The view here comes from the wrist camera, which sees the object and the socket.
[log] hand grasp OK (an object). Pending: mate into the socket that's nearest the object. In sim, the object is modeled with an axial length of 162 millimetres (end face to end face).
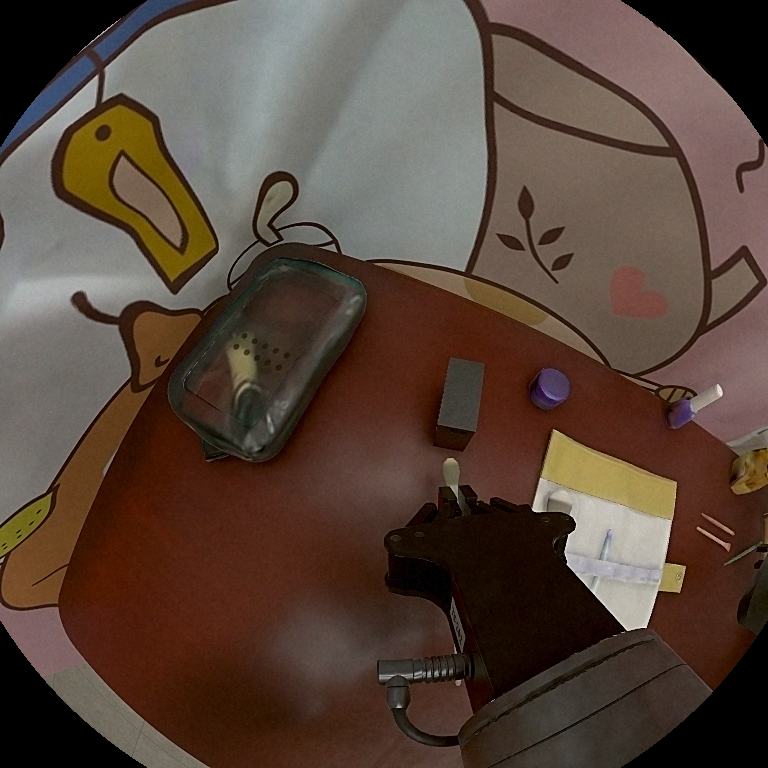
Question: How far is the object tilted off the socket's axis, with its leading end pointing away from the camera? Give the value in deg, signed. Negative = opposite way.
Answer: -4
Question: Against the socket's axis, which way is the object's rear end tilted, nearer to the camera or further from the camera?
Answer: Further
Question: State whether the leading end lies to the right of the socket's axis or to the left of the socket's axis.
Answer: Left
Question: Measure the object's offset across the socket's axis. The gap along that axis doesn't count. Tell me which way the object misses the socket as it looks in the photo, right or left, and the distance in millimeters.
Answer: Left, 2 millimeters
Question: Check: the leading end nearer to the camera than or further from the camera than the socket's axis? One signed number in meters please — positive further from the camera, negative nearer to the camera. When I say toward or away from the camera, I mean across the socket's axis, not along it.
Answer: -0.004
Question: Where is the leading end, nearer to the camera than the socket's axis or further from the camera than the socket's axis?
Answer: Nearer
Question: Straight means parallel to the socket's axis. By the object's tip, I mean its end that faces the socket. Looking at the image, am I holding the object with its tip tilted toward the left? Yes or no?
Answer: Yes
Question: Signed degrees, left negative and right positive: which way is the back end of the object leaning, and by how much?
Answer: +16°
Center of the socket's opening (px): (458, 431)
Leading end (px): (450, 458)
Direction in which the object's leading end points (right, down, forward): [-0.03, -0.92, 0.39]
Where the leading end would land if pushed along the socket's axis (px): (455, 429)
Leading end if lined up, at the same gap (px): (452, 460)
